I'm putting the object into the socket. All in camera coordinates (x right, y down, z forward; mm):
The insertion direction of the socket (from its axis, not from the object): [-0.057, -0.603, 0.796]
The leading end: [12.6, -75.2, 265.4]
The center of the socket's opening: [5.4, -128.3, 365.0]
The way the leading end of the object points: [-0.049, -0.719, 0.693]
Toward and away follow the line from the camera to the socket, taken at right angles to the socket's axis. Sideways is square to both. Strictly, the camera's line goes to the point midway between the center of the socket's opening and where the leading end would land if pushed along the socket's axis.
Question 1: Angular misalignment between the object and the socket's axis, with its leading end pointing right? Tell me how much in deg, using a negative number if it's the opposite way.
3

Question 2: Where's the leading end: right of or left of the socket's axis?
right

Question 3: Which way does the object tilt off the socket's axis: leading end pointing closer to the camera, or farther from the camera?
closer

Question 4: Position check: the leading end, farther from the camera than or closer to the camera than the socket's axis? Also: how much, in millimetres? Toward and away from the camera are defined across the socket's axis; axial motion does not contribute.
closer, 17.1 mm
